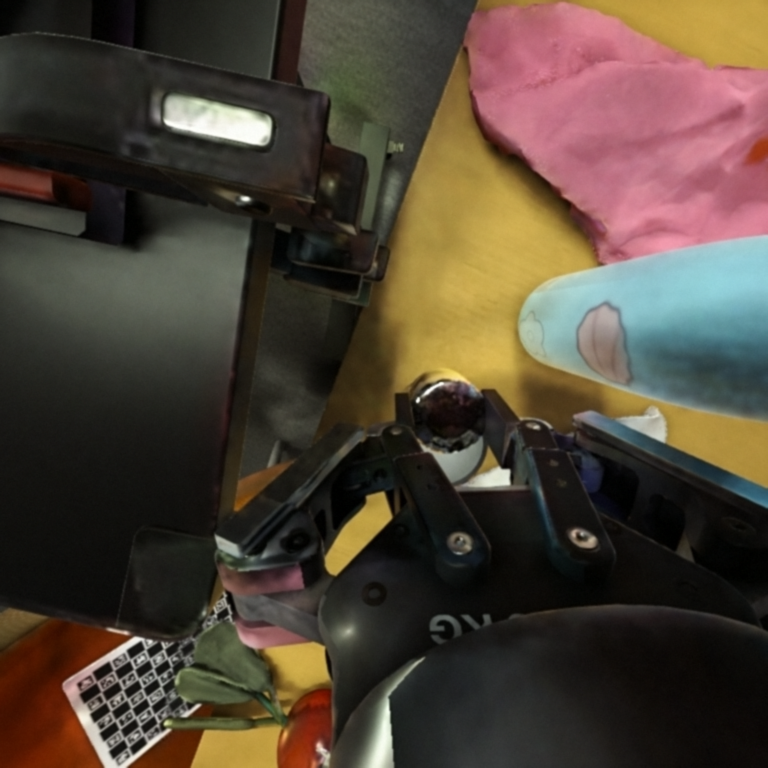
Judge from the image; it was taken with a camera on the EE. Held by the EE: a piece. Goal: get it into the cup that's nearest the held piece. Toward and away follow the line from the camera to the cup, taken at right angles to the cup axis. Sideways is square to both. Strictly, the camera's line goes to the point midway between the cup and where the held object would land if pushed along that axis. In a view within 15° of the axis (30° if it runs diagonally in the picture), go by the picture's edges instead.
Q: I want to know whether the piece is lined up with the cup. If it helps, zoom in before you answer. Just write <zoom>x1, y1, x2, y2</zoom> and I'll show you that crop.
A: <zoom>250, 200, 610, 560</zoom>
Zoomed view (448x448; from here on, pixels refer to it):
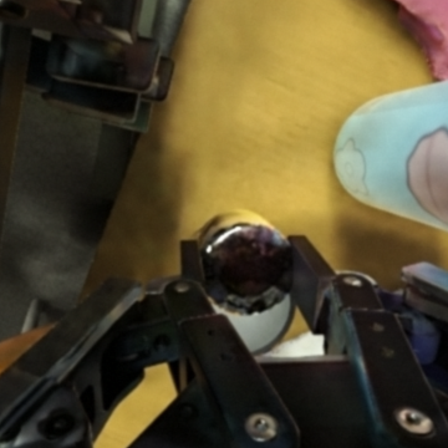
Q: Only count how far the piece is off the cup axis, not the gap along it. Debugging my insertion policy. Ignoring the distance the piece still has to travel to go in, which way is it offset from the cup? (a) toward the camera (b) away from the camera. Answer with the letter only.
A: a
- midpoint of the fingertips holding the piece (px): (242, 258)
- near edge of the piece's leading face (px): (220, 212)
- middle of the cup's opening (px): (236, 304)
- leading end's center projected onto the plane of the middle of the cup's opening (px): (233, 244)
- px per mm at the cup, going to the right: 2.1
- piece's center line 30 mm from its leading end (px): (247, 271)
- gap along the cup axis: 11 mm
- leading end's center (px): (236, 250)
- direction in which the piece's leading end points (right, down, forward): [0.03, -0.21, 0.98]
